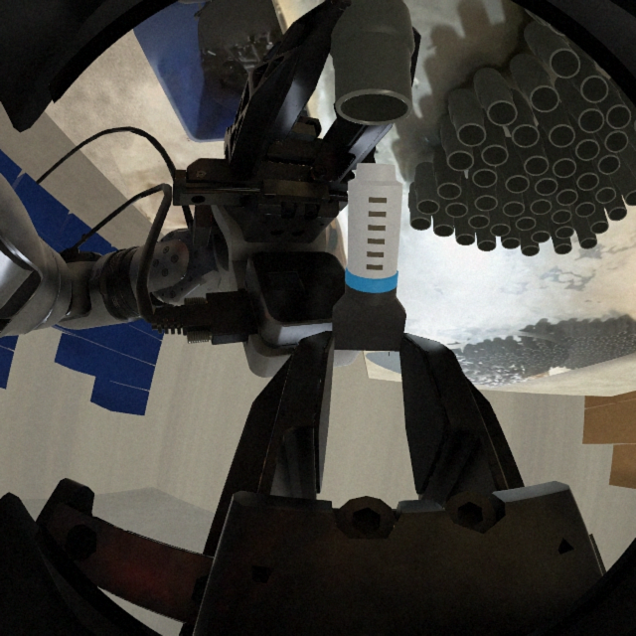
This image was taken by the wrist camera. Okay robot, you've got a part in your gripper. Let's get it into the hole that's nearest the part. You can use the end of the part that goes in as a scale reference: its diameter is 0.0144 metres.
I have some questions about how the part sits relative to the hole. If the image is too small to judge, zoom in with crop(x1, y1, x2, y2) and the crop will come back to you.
crop(200, 0, 560, 360)
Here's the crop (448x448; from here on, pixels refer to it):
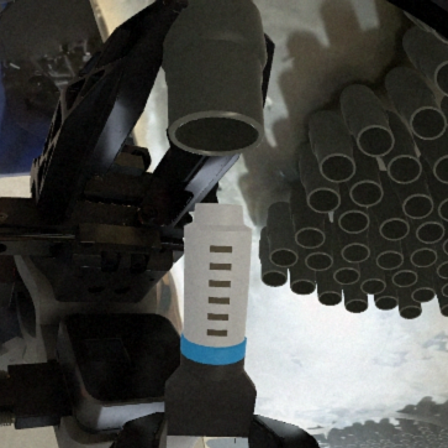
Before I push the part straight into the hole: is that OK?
Not yet. Tilt the part's rear end 2° right and 20° toward the camera, pivoting on its leading end. Then guide it straight in.
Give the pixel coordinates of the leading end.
(219, 204)
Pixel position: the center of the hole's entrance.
(216, 137)
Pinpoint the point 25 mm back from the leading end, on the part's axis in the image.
(215, 314)
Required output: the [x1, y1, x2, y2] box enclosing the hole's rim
[174, 117, 259, 154]
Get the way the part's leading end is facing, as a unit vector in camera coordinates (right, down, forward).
[-0.02, -0.86, -0.51]
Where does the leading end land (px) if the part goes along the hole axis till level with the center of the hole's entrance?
(216, 138)
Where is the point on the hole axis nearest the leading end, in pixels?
(219, 203)
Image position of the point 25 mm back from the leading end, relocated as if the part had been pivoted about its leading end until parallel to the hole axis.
(219, 321)
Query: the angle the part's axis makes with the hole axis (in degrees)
20°
